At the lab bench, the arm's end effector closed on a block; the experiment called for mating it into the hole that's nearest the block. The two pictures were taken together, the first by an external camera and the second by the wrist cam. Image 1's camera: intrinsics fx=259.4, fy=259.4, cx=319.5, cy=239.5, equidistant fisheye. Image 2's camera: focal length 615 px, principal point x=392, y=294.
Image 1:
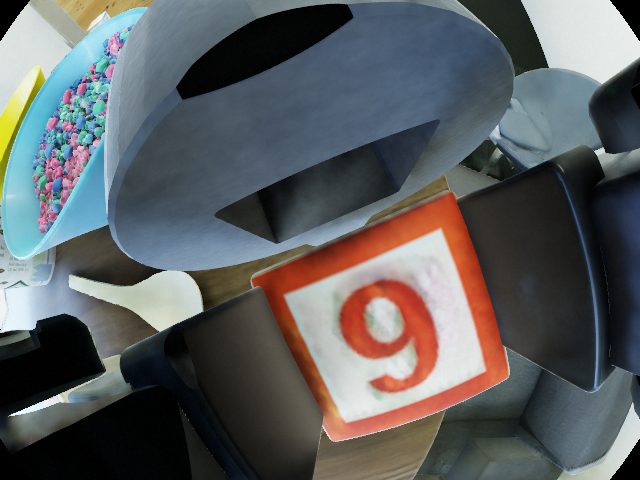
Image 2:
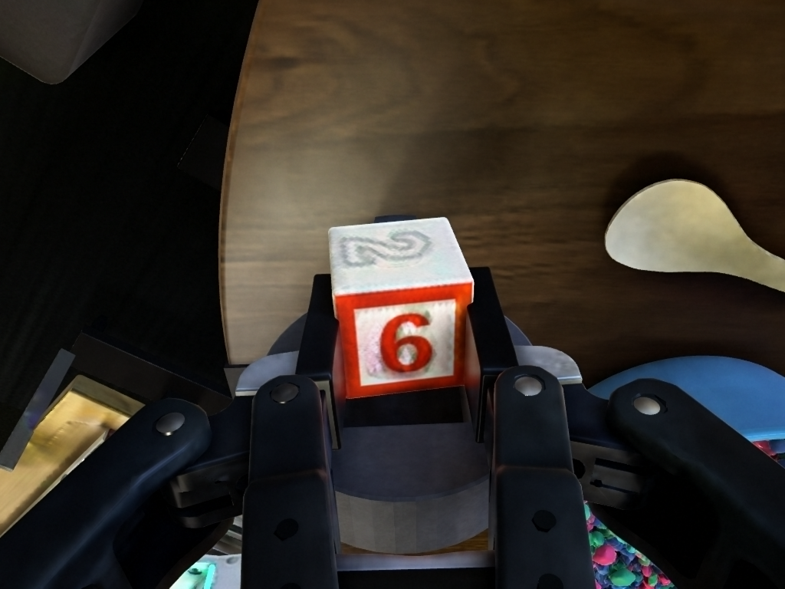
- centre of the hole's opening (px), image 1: x=335, y=198
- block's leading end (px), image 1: x=352, y=234
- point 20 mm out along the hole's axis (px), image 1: x=379, y=299
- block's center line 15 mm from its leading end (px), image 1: x=383, y=310
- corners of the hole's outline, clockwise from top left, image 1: x=208, y=214, x=442, y=117, x=398, y=192, x=277, y=244
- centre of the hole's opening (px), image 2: x=400, y=372
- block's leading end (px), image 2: x=399, y=352
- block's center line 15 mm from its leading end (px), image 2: x=398, y=303
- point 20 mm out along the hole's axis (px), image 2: x=398, y=314
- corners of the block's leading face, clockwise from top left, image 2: x=338, y=322, x=446, y=312, x=471, y=387, x=344, y=401
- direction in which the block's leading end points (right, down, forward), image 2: [0.03, 0.83, 0.56]
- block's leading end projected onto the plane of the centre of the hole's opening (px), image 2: x=400, y=373
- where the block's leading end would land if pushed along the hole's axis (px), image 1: x=335, y=197
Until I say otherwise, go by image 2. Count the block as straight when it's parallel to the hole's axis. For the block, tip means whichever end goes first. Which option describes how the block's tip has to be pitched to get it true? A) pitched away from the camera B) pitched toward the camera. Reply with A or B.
A
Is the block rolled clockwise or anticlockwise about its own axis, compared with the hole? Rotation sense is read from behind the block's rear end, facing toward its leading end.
anticlockwise
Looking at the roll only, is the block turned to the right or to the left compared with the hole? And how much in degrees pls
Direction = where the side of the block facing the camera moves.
right, 6 degrees
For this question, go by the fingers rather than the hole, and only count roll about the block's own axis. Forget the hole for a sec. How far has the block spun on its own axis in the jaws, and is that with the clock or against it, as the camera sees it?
6 degrees against the clock
